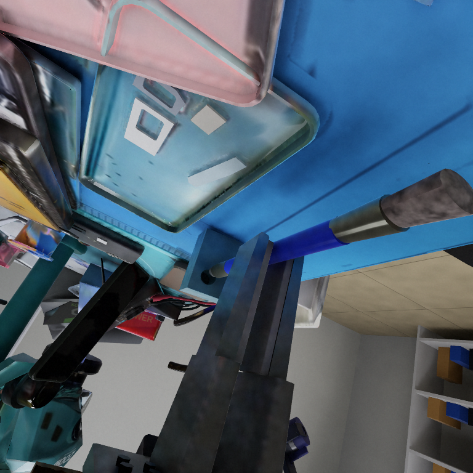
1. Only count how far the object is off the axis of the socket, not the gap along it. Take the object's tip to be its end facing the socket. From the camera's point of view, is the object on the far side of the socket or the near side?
The far side
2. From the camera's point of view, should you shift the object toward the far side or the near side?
The near side
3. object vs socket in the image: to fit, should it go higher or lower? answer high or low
low
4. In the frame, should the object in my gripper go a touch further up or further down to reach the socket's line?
down
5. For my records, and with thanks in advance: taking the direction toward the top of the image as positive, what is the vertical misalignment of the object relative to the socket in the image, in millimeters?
+1.5 mm
